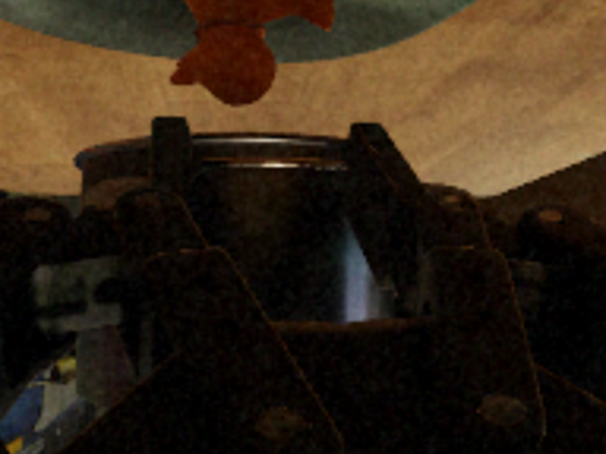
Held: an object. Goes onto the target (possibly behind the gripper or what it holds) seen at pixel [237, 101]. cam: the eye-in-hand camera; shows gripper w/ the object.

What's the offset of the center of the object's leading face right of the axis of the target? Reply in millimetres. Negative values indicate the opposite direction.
0.0
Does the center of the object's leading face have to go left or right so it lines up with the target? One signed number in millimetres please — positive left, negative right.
0.0
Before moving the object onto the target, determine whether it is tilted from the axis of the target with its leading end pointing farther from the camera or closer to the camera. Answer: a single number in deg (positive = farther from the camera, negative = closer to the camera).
-1
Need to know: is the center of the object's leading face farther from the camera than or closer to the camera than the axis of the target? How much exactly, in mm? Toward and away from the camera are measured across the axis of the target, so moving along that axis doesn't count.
Unclear from this view: somewhere between 7.0 mm closer and 8.0 mm farther. A closer look or another angle would help.
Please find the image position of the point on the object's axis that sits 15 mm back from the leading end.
(237, 214)
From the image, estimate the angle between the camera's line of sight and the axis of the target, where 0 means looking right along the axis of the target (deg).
75
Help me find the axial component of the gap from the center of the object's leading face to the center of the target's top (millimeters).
18.5
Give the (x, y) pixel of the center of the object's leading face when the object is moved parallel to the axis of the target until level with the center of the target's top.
(237, 103)
